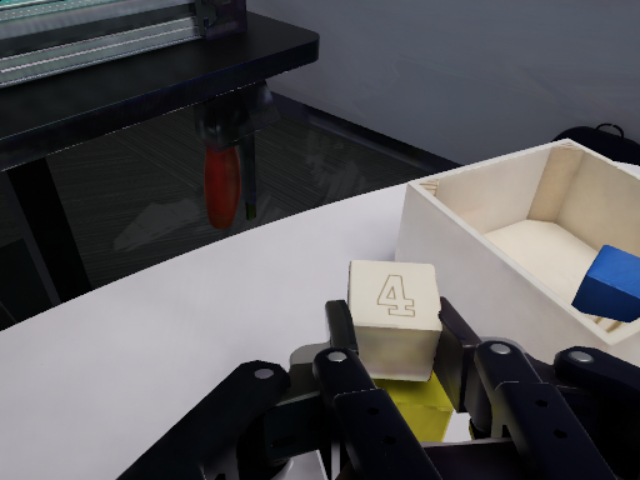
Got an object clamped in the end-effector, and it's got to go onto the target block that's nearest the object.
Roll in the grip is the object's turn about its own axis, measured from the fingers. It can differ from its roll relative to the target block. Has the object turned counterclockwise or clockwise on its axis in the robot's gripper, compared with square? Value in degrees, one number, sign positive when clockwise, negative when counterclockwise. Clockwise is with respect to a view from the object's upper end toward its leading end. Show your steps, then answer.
Across its leading end, its midline runs from (345, 343) to (426, 347)
Square in the fingers, that would run from (345, 347) to (425, 343)
So it's rolled about 7° clockwise
=> 7
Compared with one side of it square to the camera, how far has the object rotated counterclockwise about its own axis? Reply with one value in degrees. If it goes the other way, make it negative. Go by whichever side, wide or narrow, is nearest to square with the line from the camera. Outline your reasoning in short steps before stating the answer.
Across its leading end, its midline runs from (345, 343) to (426, 347)
Square to the camera, that would run from (345, 337) to (426, 353)
So it's rolled about 10° counterclockwise
=> 10
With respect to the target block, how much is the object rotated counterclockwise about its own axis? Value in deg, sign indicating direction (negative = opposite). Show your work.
Across its leading end, its midline runs from (345, 343) to (426, 347)
Matched to the target block, that would run from (345, 340) to (426, 350)
So it's rolled about 4° counterclockwise
=> 4
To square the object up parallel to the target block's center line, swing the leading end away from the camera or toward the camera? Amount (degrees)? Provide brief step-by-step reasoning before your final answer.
If it were straight, the object would be seen about 41° from end-on
It's seen about 38° from end-on
Its upper end leans 41 - 38 = 3° toward the camera, so its leading end points away from the camera
=> toward, 3°
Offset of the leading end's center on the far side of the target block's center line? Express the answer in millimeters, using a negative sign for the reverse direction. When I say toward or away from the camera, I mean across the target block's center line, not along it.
2.9
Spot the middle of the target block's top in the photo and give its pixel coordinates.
(409, 369)
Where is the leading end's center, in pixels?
(385, 345)
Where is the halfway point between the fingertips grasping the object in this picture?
(384, 322)
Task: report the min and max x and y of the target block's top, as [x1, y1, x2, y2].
[365, 332, 454, 411]
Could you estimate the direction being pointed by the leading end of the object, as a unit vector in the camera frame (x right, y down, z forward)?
[-0.01, 0.76, 0.65]
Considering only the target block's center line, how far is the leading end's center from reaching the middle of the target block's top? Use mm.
6.6 mm
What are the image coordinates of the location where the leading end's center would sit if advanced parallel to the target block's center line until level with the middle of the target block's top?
(383, 356)
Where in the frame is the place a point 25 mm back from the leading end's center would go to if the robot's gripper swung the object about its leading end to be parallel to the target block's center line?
(393, 296)
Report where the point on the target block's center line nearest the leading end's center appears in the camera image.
(411, 357)
